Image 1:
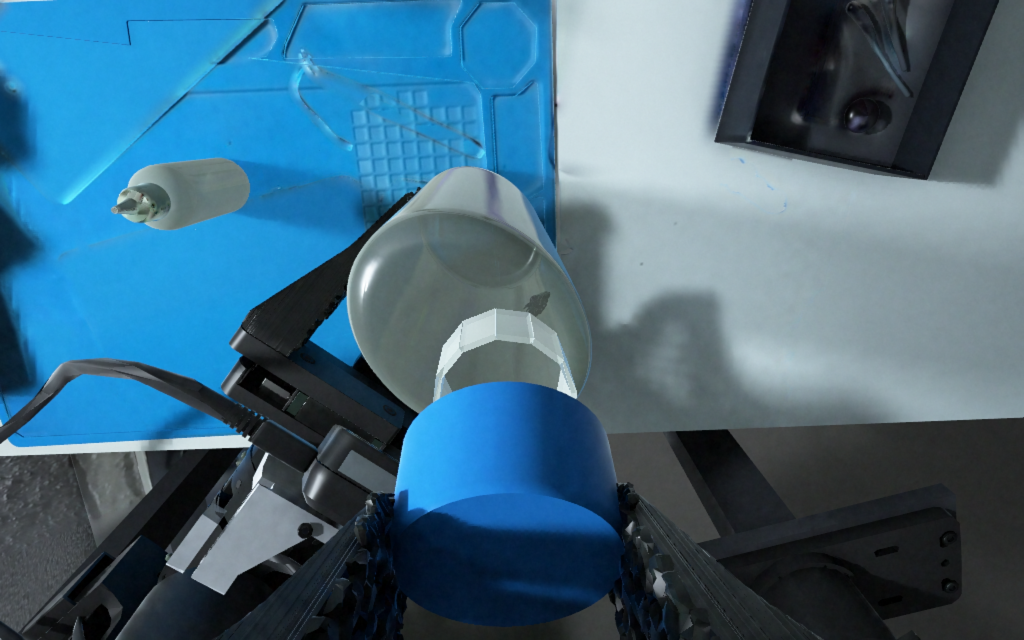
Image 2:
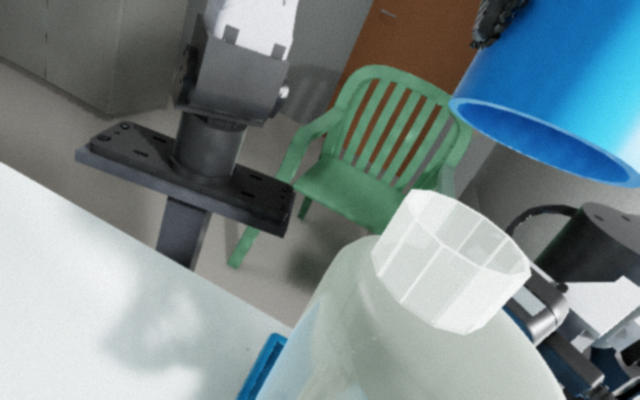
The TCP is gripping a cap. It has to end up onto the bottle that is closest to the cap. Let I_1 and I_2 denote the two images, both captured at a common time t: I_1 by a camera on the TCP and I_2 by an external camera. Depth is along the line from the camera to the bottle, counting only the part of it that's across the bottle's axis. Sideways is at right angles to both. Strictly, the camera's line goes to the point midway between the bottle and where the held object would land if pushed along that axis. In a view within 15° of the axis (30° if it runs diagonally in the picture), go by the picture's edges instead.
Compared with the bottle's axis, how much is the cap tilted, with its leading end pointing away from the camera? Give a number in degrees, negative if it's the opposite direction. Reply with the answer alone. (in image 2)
-16

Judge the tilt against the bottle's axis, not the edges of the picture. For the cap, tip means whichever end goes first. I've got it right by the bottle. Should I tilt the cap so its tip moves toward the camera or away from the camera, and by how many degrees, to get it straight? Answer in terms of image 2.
Tip away from the camera, 16°

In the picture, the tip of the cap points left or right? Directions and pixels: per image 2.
right

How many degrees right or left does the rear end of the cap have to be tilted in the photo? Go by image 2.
5° right.
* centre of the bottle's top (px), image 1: [504, 401]
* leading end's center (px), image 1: [506, 459]
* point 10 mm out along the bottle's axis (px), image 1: [505, 424]
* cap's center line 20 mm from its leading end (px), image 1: [508, 558]
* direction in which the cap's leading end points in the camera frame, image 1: [-0.02, -0.58, 0.81]
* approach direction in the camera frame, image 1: [-0.03, -0.32, 0.95]
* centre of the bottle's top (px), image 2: [466, 228]
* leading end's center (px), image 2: [533, 142]
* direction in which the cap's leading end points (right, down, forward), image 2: [-0.46, 0.87, 0.19]
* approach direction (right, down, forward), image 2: [-0.39, 0.80, 0.47]
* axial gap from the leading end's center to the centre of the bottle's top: 23.6 mm
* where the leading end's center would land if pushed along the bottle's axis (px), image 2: [467, 229]
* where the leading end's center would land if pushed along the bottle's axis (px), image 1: [503, 400]

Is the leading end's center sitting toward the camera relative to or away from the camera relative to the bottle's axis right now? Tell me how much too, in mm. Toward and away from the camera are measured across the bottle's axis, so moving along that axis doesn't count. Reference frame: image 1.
toward, 0.3 mm
